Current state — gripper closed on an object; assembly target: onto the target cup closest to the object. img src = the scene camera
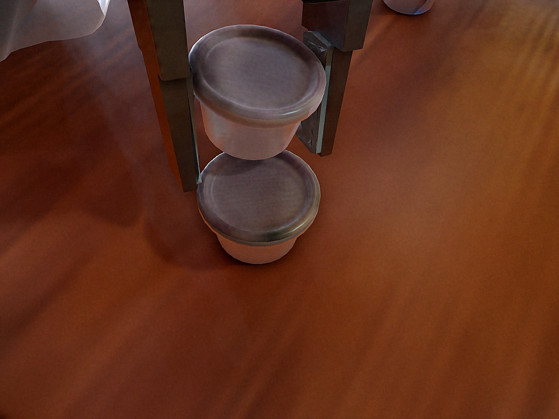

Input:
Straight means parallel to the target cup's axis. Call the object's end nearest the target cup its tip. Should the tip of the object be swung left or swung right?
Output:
It should be swung right.
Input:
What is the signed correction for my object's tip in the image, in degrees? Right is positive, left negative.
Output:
6.3°
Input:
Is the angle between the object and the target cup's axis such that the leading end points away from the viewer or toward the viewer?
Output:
Away
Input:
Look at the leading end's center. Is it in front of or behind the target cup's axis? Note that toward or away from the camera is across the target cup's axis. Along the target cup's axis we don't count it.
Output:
Behind
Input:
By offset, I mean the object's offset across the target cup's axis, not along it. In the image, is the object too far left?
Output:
Yes
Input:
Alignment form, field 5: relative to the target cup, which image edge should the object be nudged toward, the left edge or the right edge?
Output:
Right edge
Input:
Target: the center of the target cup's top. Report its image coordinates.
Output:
(259, 187)
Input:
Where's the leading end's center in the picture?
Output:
(248, 127)
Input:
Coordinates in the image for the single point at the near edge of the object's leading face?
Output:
(247, 162)
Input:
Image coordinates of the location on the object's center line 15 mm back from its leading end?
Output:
(254, 94)
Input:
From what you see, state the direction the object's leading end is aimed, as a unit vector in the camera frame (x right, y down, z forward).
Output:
[-0.17, 0.55, 0.82]
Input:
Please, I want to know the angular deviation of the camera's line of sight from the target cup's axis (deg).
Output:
38.3
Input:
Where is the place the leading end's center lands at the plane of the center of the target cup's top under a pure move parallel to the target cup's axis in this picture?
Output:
(248, 144)
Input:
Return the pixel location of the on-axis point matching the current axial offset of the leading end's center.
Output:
(259, 171)
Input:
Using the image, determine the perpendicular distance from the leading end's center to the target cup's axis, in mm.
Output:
19.8
